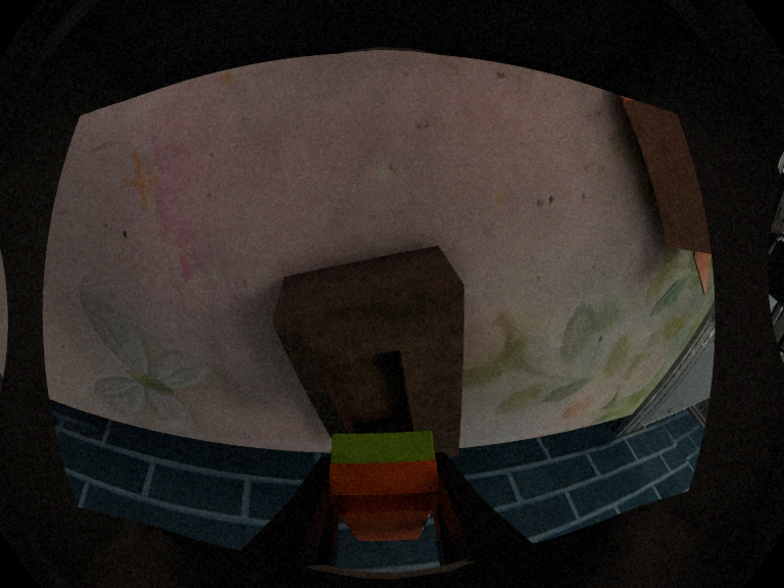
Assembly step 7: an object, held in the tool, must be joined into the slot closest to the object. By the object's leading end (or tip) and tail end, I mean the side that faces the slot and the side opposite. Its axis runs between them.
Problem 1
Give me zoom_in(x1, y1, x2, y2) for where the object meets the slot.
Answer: zoom_in(240, 280, 520, 560)
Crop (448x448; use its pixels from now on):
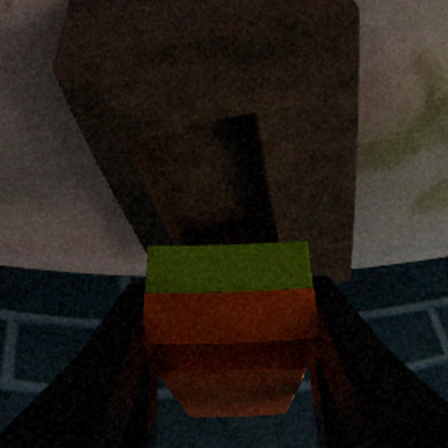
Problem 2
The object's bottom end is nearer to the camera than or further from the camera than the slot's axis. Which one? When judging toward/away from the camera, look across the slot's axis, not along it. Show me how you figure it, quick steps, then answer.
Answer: Leading end at x=231, y=302, slot at x=214, y=203
Gap along the axis ≈ 29.7 mm
Pushed straight in, it lands at x=216, y=206
Its miss has a component of 3.4 px further from the camera
Scale that way ≈ 2.09 px/mm
Offset = 3.4 / 2.09 = 1.6 mm
=> Further
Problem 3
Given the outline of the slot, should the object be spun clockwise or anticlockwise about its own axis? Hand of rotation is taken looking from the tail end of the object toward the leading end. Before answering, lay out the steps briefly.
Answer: Across its leading end, its midline runs from x=168, y=302 to x=295, y=298
Matched to the slot, that would run from x=169, y=305 to x=295, y=296
So it's rolled about 7° clockwise
=> Anticlockwise
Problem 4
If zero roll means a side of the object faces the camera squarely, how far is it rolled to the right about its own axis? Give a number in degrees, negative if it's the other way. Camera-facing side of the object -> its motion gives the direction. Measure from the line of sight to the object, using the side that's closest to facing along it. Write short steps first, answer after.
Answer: Across its leading end, its midline runs from x=168, y=302 to x=295, y=298
Square to the camera, that would run from x=167, y=302 to x=295, y=299
So it's rolled about 1° to the left
=> -1
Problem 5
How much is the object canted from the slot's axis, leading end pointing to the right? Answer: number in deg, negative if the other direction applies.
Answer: 7
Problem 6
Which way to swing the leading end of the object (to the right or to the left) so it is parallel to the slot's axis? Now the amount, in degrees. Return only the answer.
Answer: Left, 7 degrees
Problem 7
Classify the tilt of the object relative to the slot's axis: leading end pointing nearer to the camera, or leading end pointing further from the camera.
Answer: Nearer
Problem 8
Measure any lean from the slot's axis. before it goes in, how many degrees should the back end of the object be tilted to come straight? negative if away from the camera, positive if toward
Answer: +4°
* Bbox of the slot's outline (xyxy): [124, 111, 280, 266]
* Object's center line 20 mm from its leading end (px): x=234, y=380
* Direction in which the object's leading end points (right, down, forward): [-0.04, -0.60, 0.80]
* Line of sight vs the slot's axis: 54 degrees
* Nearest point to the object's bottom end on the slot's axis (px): x=229, y=299
